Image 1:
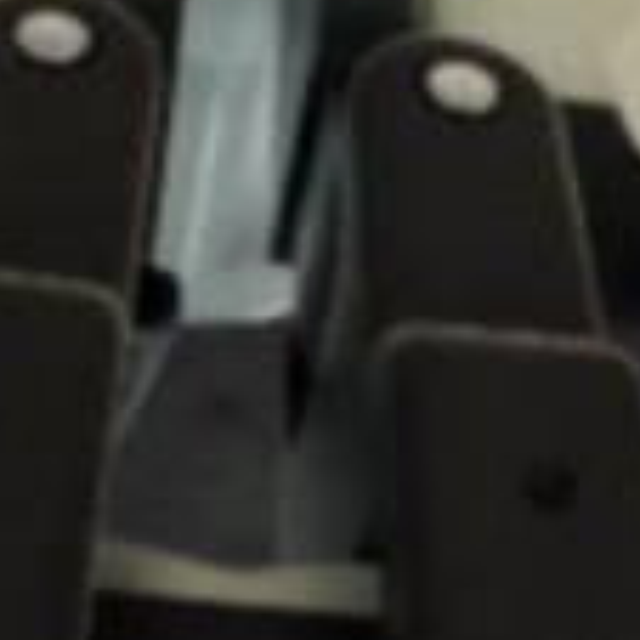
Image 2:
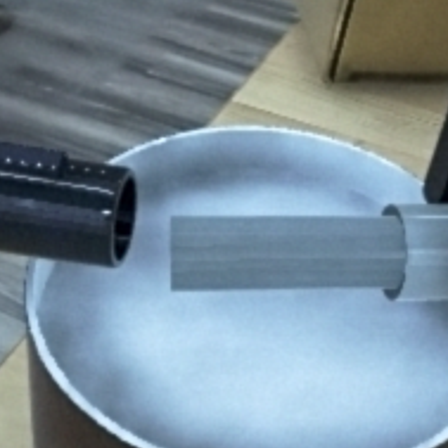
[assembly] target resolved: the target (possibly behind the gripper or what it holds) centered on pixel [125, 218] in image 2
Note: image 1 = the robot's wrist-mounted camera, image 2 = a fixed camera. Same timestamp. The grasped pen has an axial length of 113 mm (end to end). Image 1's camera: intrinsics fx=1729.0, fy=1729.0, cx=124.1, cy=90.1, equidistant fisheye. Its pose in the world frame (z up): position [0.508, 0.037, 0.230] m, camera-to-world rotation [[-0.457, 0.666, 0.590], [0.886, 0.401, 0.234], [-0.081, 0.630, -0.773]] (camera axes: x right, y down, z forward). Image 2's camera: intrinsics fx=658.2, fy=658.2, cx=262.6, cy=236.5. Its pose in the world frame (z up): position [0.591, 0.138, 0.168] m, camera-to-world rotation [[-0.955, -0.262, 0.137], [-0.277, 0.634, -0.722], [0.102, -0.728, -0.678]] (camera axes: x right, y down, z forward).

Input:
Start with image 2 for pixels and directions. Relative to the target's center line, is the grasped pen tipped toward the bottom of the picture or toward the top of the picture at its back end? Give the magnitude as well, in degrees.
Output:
9 degrees up
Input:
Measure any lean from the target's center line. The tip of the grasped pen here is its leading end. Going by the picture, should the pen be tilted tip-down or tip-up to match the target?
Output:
tip-up
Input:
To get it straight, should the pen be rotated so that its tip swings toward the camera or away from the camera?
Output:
Away from the camera
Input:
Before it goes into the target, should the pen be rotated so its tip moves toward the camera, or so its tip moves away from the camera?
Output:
It should be rotated so its tip moves away from the camera.
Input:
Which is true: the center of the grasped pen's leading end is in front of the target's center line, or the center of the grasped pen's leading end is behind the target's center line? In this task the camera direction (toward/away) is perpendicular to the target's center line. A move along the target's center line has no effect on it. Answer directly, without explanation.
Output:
In front
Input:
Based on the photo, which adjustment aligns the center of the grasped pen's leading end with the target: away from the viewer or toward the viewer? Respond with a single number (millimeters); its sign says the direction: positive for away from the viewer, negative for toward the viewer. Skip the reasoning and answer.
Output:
1.6
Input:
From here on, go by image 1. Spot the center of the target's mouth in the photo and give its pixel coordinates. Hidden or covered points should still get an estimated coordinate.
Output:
(125, 283)
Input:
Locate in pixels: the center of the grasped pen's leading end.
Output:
(181, 239)
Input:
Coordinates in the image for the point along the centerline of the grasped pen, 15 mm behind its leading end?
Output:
(201, 122)
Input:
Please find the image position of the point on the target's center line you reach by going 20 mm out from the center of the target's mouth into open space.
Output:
(192, 137)
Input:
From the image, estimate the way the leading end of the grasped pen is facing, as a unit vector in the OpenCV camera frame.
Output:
[-0.10, 0.75, 0.65]
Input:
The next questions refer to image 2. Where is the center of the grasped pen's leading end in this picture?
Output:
(171, 254)
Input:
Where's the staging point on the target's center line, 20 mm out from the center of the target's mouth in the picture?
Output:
(289, 243)
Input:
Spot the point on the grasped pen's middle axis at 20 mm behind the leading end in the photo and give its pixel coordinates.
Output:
(337, 252)
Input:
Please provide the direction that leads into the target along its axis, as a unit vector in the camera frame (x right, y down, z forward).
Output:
[-0.99, -0.15, 0.01]
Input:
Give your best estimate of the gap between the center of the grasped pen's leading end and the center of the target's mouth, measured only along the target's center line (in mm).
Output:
6.3
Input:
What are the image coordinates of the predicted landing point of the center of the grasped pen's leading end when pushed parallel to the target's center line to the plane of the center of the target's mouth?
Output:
(117, 246)
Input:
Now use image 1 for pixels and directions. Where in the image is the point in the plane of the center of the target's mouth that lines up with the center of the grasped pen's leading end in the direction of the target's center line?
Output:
(160, 283)
